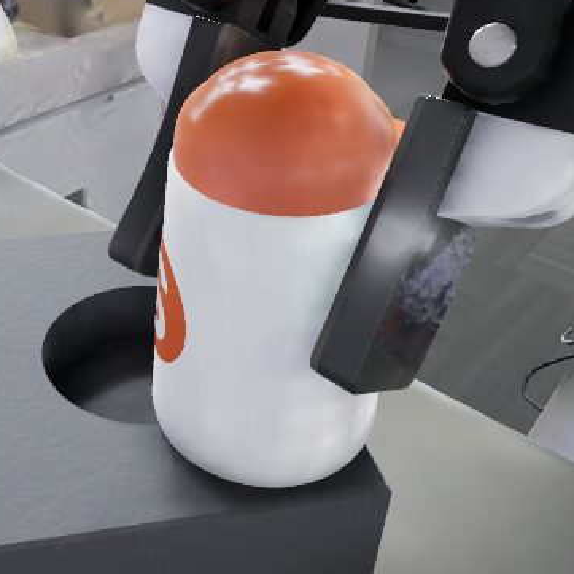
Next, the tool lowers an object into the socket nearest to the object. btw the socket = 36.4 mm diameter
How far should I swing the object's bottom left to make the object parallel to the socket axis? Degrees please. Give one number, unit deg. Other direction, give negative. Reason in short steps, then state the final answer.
Bottom at [261, 401]
50 mm back along its center line: [285, 125]
If it were straight, that would be at [294, 120]
The difference has a component of 9.7 px left
At about 7.67 px/mm, that's 9.7 / 7.67 = 1.3 mm
Its top leans asin(1.3 / 50) = 1° that way, so its bottom points right
Answer: 1

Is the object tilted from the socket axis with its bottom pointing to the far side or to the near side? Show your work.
If it were straight, the object would be seen about 47° from end-on
It's seen about 45° from end-on
Its top leans 47 - 45 = 2° to the near side, so its bottom points to the far side
Answer: Far side

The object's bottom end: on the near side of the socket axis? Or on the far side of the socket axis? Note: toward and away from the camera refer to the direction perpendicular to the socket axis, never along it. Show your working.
Bottom at [261, 401], socket at [146, 348]
Gap along the axis ≈ 1.0 mm
Pushed straight in, it lands at [261, 405]
Its miss has a component of 48.2 px to the near side
Scale that way ≈ 4.06 px/mm
Offset = 48.2 / 4.06 = 11.9 mm
Answer: Near side
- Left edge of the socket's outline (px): [43, 339]
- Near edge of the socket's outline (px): [134, 423]
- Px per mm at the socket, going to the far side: 3.8
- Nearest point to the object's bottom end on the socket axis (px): [146, 343]
